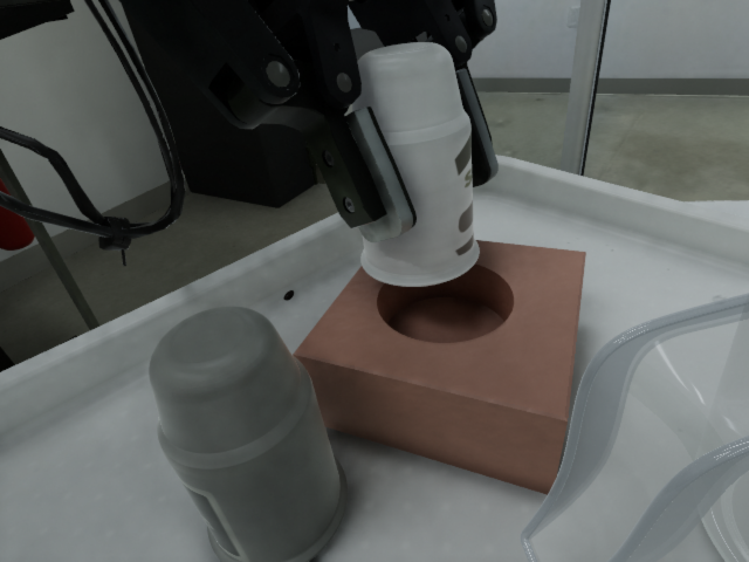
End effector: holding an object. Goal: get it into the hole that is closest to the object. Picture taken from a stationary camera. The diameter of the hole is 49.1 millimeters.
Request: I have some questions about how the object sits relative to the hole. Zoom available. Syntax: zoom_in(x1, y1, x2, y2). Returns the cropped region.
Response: zoom_in(210, 0, 670, 460)
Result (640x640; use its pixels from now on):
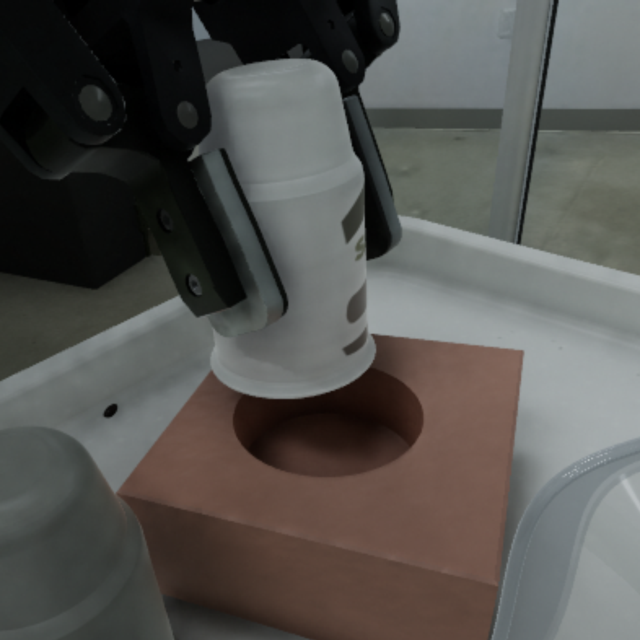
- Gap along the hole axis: 9 mm
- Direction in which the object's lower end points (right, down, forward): [0.13, 0.83, 0.55]
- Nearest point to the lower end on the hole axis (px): (325, 386)
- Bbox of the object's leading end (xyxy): [213, 319, 373, 403]
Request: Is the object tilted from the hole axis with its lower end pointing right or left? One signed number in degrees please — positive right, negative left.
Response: 1.2
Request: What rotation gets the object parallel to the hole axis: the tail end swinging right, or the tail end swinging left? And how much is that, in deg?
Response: 1.2° right
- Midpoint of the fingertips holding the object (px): (317, 290)
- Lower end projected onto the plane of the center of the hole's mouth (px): (293, 383)
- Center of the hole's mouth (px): (326, 412)
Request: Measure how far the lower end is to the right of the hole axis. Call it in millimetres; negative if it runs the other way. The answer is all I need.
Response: -8
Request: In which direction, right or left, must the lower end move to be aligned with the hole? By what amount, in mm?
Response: 8 mm right
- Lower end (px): (292, 357)
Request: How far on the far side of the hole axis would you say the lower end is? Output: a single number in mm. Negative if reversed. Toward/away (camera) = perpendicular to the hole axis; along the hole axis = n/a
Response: 14
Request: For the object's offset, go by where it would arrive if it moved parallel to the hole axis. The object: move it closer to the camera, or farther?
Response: Closer
